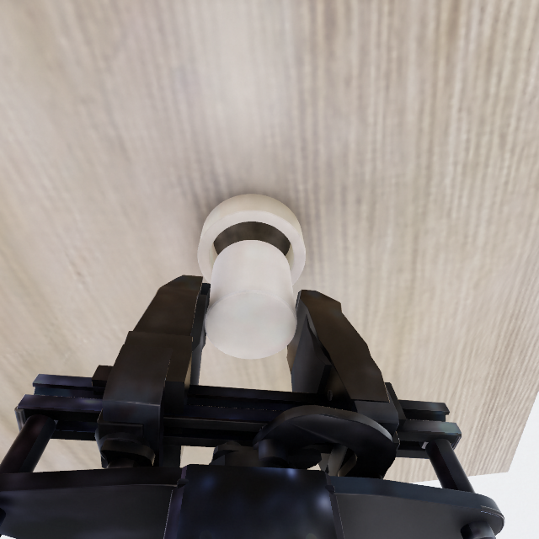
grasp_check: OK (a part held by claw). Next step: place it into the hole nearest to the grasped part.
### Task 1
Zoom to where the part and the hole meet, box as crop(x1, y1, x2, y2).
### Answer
crop(170, 190, 330, 350)
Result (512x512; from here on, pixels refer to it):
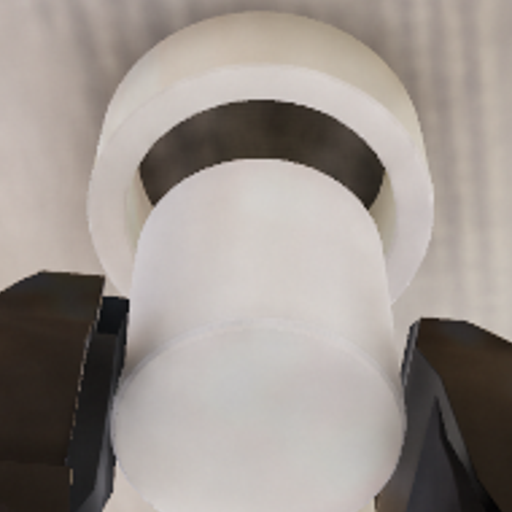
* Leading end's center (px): [260, 265]
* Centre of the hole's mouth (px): [262, 222]
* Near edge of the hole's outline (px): [262, 100]
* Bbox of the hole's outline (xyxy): [125, 101, 395, 329]
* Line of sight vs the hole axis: 33 deg
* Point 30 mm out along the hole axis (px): [261, 388]
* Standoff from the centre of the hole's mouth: 3.8 mm
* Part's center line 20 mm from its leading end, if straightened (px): [259, 375]
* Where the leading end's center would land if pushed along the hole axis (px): [260, 247]
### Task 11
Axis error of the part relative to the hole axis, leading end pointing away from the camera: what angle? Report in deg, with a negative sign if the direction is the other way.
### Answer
1
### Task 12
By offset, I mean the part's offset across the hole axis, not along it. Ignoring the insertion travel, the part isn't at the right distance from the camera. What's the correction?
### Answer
Bring it closer to the camera.
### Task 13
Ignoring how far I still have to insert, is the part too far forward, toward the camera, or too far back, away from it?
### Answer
It's too far back.
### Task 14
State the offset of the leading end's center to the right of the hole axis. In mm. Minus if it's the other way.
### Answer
-0.2
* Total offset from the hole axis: 3.5 mm
